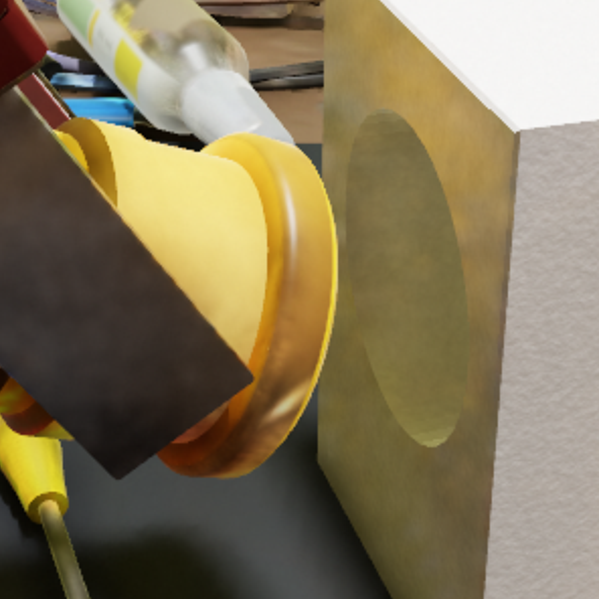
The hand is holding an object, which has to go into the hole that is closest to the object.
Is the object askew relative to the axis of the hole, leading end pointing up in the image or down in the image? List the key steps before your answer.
Leading end at (255, 308)
10 mm back along its center line: (201, 299)
If it were straight, that would be at (196, 318)
The difference has a component of 17.8 px up in the image
At about 6.13 px/mm, that's 17.8 / 6.13 = 2.9 mm
Its tail end leans asin(2.9 / 10) = 17° that way, so its leading end points down in the image
Answer: down
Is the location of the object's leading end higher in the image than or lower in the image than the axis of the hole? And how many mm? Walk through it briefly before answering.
Leading end at (255, 308), hole at (401, 277)
Gap along the axis ≈ 26.2 mm
Pushed straight in, it lands at (403, 284)
Its miss has a component of 7.0 px down in the image
Scale that way ≈ 5.8 px/mm
Offset = 7.0 / 5.8 = 1.2 mm
Answer: lower, 1.2 mm
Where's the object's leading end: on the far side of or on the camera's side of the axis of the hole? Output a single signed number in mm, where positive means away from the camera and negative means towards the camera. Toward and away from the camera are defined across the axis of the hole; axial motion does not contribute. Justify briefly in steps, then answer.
Leading end at (255, 308), hole at (401, 277)
Gap along the axis ≈ 26.2 mm
Pushed straight in, it lands at (403, 284)
Its miss has a component of 0.2 px towards the camera
Scale that way ≈ 1.9 px/mm
Offset = 0.2 / 1.9 = 0.1 mm
Answer: -0.1
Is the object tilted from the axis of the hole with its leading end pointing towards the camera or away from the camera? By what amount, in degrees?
away, 15°
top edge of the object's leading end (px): (272, 147)
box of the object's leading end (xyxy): [180, 146, 343, 476]
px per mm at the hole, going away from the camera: 1.9
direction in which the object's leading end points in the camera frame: [0.79, 0.18, 0.58]
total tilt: 22°
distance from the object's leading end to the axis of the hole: 1.2 mm
